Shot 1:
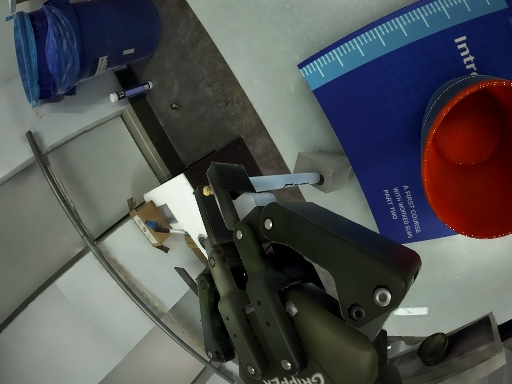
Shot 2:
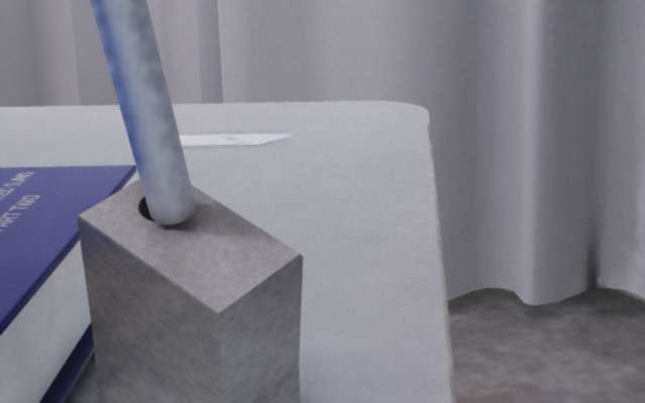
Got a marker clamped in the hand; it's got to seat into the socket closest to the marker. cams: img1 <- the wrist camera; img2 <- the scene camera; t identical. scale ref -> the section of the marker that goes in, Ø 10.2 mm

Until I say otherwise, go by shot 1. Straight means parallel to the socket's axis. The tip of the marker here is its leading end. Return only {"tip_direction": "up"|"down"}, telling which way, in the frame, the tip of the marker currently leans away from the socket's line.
{"tip_direction": "down"}
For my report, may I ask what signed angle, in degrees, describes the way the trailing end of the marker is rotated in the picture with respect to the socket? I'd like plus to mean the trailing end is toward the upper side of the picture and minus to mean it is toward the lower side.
+2°
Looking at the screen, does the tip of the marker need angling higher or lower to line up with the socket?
Higher
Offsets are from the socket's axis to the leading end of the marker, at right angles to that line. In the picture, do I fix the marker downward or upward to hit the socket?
Fix it downward in the picture.
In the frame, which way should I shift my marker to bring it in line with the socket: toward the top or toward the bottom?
bottom
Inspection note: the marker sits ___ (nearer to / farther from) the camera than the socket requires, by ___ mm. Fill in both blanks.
Farther from, 2.8 mm
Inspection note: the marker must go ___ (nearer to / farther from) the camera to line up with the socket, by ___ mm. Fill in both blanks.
Nearer to, 2.8 mm
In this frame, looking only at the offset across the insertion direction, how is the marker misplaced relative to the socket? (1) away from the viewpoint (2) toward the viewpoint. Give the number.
1
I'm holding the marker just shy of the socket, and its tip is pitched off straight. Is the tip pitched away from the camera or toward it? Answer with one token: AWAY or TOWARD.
AWAY
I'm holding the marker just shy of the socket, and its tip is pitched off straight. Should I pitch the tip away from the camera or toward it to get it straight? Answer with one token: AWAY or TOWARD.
TOWARD
